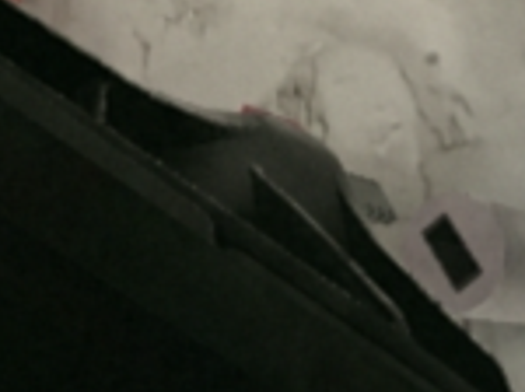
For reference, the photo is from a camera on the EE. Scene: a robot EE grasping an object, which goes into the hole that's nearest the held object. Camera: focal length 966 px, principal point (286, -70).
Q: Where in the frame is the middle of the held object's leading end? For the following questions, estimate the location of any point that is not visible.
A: (389, 205)

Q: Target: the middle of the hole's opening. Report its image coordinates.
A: (451, 251)

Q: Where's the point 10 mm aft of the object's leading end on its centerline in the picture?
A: (364, 198)

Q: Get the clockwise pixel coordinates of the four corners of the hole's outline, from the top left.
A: (424, 235), (446, 217), (478, 269), (455, 287)

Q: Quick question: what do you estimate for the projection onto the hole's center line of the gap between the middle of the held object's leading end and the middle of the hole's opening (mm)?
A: 27

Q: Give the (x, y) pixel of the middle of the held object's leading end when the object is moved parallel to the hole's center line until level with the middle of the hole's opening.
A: (451, 221)

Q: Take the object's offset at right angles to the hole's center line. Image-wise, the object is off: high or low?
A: High

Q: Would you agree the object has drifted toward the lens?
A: No

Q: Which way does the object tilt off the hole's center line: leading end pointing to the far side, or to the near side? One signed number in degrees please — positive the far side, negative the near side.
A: 1

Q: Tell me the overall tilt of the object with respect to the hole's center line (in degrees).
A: 1
